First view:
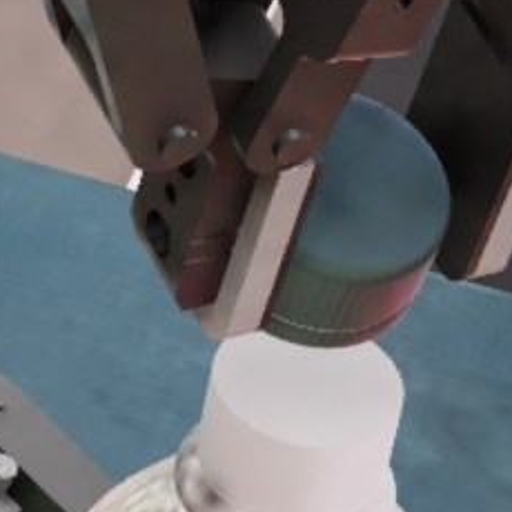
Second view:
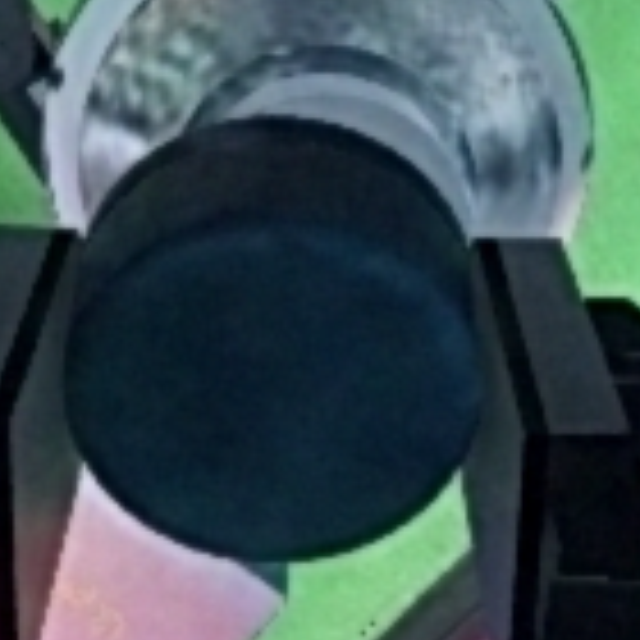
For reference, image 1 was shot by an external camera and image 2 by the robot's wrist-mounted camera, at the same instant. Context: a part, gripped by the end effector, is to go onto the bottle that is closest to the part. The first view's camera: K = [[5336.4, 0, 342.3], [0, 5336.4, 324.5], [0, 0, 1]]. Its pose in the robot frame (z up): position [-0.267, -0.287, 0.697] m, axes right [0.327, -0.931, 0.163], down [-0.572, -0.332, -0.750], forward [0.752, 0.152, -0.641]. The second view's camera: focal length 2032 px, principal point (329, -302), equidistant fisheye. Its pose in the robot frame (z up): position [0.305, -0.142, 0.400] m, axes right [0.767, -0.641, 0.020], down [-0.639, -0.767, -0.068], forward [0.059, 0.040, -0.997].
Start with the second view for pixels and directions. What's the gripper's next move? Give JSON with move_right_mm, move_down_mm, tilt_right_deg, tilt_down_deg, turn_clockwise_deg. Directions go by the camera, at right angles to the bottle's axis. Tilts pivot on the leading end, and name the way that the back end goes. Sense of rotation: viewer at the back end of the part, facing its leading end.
{"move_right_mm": 4.5, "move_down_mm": 0.6, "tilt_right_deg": 1, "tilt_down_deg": -18, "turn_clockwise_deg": 0}
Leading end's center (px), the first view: (306, 250)
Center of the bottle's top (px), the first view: (308, 380)
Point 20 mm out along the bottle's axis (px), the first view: (331, 271)
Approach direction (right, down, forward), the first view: [-0.16, 0.75, 0.64]
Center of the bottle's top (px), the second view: (326, 237)
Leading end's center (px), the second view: (275, 289)
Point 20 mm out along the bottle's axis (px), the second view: (331, 284)
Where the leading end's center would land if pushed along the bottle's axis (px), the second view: (277, 231)
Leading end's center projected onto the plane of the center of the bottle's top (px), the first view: (278, 384)
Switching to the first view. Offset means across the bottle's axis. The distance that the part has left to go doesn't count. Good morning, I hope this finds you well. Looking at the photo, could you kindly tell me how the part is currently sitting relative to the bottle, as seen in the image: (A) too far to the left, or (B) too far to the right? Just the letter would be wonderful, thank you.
A
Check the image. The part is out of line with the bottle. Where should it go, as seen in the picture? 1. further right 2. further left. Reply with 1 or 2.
1
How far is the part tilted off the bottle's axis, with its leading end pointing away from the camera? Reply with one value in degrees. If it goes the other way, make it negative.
+14
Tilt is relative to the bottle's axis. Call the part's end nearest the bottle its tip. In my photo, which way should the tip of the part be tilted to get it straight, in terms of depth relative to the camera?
Toward the camera
